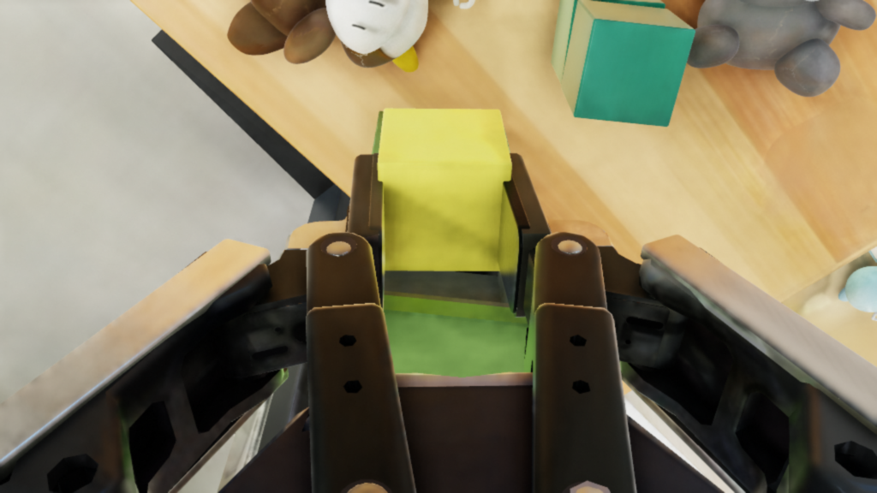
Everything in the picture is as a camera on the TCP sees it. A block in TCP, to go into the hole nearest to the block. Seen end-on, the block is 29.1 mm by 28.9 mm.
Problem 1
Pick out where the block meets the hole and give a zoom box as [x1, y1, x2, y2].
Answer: [320, 80, 590, 350]
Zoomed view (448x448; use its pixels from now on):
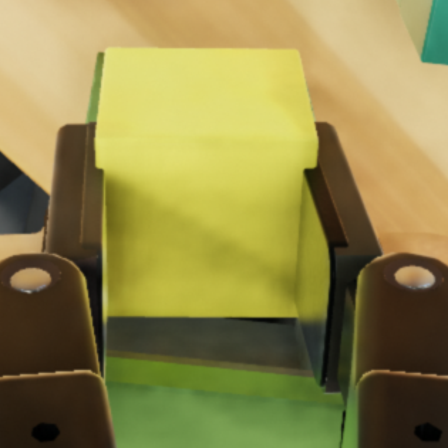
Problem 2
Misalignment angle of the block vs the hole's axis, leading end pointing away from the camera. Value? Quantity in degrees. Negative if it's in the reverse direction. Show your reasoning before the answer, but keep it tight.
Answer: If it were straight, the block would be seen about 59° from end-on
It's seen about 55° from end-on
Its back end leans 59 - 55 = 4° closer to the camera, so its leading end points farther from the camera
Answer: 4
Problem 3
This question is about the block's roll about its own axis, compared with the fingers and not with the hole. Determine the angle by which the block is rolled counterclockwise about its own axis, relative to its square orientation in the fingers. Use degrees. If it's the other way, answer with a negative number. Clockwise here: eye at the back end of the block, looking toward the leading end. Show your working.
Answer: Across its leading end, its midline runs from (105, 261) to (294, 262)
Square in the fingers, that would run from (105, 261) to (294, 262)
So it's rolled about 0°
Answer: 0
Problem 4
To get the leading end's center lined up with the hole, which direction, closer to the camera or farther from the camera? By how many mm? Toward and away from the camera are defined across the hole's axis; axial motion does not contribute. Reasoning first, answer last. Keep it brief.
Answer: Leading end at (200, 262), hole at (214, 298)
Gap along the axis ≈ 8.1 mm
Pushed straight in, it lands at (193, 305)
Its miss has a component of 10.3 px closer to the camera
Scale that way ≈ 3.4 px/mm
Offset = 10.3 / 3.4 = 3.0 mm
Answer: 3.0 mm farther
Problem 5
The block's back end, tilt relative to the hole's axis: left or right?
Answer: left
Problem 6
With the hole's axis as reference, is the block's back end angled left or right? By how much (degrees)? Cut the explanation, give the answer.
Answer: 6° left
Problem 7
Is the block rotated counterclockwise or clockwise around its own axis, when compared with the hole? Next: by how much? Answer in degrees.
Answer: 1° counterclockwise
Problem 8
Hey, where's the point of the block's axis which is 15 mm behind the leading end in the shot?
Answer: (202, 178)
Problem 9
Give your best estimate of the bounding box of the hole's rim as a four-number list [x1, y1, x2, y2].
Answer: [101, 233, 331, 372]
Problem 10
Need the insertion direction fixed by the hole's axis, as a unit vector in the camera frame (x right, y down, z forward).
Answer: [-0.13, 0.84, 0.52]
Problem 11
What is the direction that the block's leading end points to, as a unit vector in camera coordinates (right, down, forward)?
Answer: [-0.02, 0.81, 0.58]
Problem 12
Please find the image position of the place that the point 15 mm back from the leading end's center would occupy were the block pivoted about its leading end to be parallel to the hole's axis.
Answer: (214, 175)
